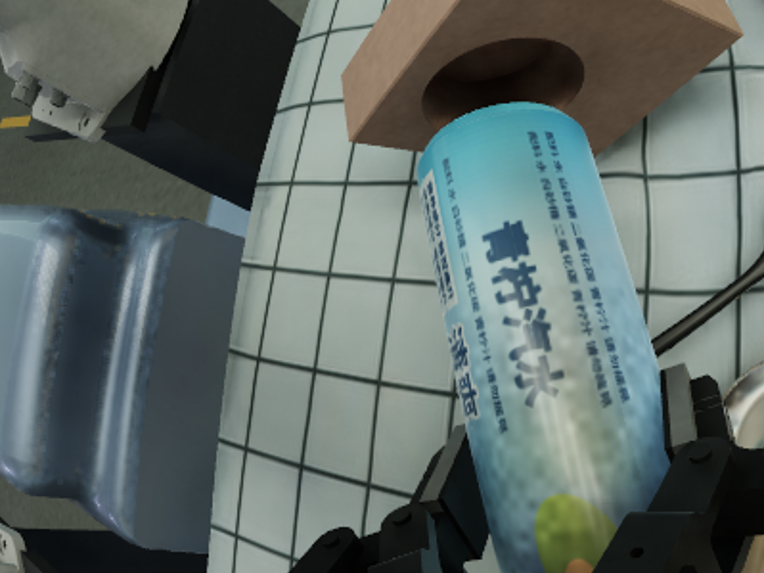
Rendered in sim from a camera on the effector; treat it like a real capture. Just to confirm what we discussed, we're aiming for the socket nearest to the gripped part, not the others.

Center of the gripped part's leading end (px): (498, 145)
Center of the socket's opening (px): (504, 93)
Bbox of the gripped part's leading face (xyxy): [422, 99, 573, 183]
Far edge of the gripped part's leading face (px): (509, 178)
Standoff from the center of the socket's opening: 18.1 mm
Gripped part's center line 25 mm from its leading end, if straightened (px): (518, 217)
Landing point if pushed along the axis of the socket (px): (486, 98)
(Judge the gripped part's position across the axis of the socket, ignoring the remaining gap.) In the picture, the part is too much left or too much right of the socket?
Too much left
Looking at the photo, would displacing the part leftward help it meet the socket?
No
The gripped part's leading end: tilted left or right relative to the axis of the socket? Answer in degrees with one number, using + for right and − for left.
1
